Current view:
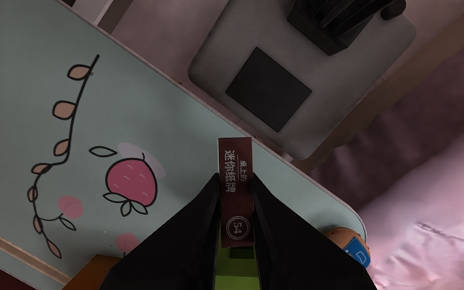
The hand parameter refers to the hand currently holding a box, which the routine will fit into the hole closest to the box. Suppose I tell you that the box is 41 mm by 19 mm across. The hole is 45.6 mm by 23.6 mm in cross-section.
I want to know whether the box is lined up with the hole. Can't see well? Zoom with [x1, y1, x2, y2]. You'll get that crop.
[120, 60, 350, 290]
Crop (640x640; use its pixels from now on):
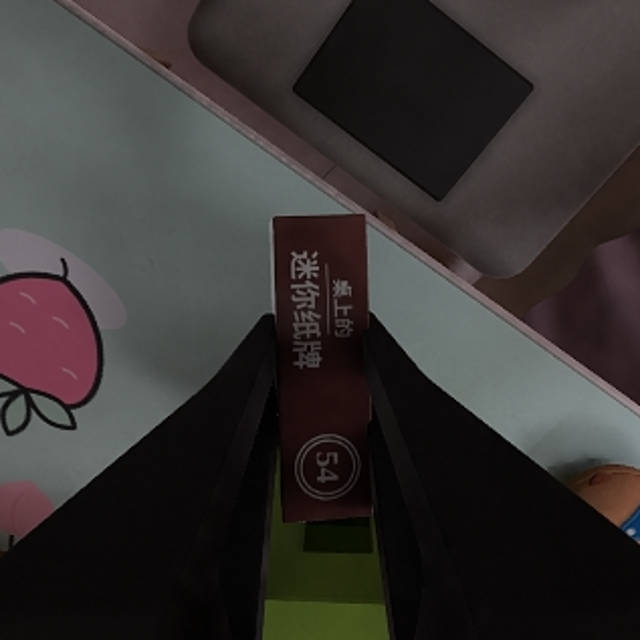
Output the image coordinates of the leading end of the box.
x=317, y=472
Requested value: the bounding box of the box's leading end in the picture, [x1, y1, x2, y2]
[275, 435, 375, 525]
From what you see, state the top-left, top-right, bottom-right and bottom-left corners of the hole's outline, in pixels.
x=301, y=441, x=368, y=442, x=373, y=554, x=284, y=551
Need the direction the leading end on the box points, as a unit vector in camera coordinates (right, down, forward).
[0.03, 1.00, 0.01]
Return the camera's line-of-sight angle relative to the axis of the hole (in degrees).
49.2
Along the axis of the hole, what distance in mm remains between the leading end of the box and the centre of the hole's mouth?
28.4 mm
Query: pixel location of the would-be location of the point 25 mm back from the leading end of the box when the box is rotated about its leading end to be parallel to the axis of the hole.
x=313, y=379
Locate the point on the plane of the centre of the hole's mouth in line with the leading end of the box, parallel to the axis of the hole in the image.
x=322, y=568
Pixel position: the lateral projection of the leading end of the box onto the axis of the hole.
x=328, y=407
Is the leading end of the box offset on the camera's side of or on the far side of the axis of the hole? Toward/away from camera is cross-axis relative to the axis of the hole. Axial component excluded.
Camera's side
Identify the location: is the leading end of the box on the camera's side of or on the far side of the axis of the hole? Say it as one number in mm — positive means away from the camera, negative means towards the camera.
-27.2
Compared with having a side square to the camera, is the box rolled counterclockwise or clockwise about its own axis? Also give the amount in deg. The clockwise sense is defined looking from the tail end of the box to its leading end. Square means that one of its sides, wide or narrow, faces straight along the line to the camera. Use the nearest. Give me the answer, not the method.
5.6° counterclockwise
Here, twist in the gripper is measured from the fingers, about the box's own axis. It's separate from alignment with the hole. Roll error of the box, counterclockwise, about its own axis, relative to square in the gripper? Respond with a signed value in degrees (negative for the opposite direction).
6.7
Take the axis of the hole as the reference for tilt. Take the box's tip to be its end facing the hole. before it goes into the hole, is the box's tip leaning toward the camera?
yes
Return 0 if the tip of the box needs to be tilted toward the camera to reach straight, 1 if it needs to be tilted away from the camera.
1
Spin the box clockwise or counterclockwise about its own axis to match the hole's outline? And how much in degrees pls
10.8° clockwise
